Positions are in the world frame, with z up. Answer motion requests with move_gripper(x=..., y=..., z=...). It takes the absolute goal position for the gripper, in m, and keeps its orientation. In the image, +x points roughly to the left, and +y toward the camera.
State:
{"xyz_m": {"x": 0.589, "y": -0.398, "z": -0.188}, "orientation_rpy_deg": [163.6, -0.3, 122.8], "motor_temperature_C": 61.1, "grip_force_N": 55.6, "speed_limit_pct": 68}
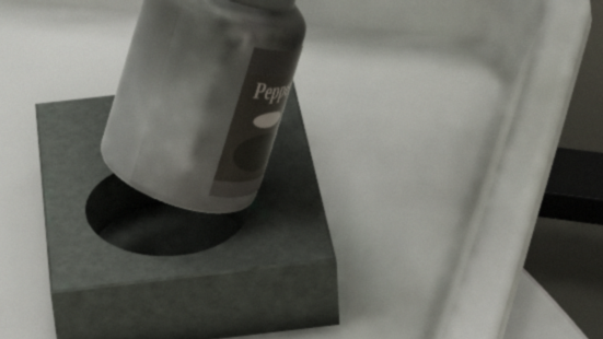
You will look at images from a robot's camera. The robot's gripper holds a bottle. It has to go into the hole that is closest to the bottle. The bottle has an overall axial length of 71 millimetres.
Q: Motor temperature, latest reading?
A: 61.1 C

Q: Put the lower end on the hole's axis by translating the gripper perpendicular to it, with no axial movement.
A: move_gripper(x=0.592, y=-0.396, z=-0.188)

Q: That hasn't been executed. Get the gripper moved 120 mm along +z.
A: move_gripper(x=0.589, y=-0.398, z=-0.068)
